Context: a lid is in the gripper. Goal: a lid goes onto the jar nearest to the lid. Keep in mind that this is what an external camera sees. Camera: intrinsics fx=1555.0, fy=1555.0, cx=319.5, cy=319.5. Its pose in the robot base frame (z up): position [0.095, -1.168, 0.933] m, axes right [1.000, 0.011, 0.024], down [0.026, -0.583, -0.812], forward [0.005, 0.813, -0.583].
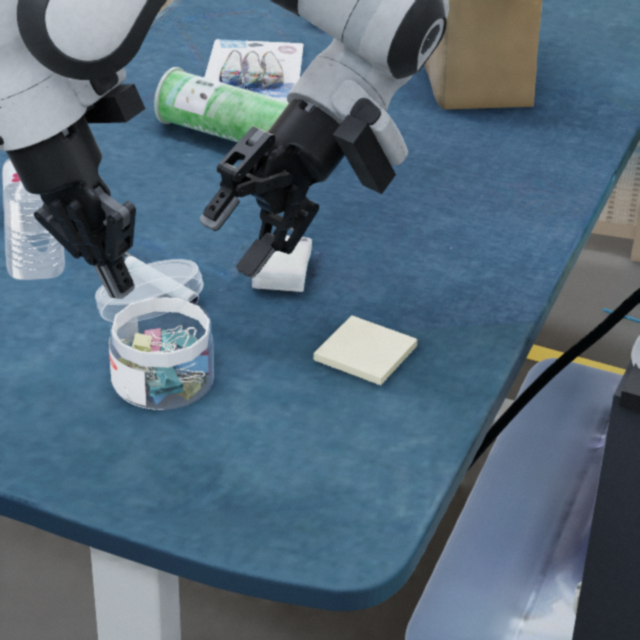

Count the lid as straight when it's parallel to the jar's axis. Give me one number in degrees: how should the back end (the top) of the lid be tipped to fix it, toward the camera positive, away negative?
+14.9°

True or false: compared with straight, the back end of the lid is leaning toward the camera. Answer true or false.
false

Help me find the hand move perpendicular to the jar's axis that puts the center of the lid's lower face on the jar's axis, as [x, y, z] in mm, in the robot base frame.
[8.1, -8.5, 0.0]

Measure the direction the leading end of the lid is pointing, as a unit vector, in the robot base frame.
[0.27, -0.22, -0.94]

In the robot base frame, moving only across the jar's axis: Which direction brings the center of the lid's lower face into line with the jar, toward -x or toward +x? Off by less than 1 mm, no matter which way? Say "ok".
+x

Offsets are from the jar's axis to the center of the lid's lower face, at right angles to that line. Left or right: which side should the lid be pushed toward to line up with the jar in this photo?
right

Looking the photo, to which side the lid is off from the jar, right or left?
Left

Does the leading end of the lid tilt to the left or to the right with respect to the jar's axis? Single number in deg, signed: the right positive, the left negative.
14.0

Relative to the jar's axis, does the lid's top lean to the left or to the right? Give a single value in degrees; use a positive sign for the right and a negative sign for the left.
-14.0

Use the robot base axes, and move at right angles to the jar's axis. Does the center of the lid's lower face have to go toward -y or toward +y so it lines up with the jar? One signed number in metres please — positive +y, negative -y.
-0.0085

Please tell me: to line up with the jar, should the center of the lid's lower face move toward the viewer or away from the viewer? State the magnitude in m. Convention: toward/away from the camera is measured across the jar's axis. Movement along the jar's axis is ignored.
0.0094 m toward

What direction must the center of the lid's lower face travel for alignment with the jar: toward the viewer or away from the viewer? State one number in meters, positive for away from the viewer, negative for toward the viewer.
-0.0094
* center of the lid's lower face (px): (152, 299)
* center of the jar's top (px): (160, 324)
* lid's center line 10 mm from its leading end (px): (149, 289)
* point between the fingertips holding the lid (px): (120, 287)
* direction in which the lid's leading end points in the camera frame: [0.25, 0.90, 0.37]
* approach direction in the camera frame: [-0.02, 0.81, 0.58]
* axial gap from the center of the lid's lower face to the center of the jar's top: 0.0236 m
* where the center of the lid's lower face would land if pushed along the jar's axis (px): (153, 319)
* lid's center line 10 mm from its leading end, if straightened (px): (151, 290)
